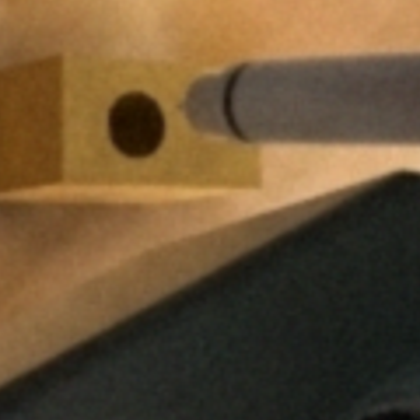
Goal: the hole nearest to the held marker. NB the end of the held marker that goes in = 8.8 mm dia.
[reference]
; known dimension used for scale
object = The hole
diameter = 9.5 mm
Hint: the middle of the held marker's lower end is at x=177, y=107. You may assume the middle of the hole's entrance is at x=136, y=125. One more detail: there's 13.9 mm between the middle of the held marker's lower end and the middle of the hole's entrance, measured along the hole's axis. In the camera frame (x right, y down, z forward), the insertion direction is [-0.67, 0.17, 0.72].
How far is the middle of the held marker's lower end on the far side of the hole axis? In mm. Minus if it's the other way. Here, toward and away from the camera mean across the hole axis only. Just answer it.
-2.4
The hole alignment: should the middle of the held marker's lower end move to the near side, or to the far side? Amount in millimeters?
2.4 mm to the far side
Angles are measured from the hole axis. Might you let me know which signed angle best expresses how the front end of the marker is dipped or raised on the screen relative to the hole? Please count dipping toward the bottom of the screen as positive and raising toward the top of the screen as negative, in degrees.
-5°
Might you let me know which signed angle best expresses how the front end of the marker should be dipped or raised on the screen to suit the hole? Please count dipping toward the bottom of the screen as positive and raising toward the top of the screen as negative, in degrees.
+5°
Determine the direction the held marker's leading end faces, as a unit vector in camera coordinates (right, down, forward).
[-0.69, 0.08, 0.71]
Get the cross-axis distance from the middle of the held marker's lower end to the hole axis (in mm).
2.7
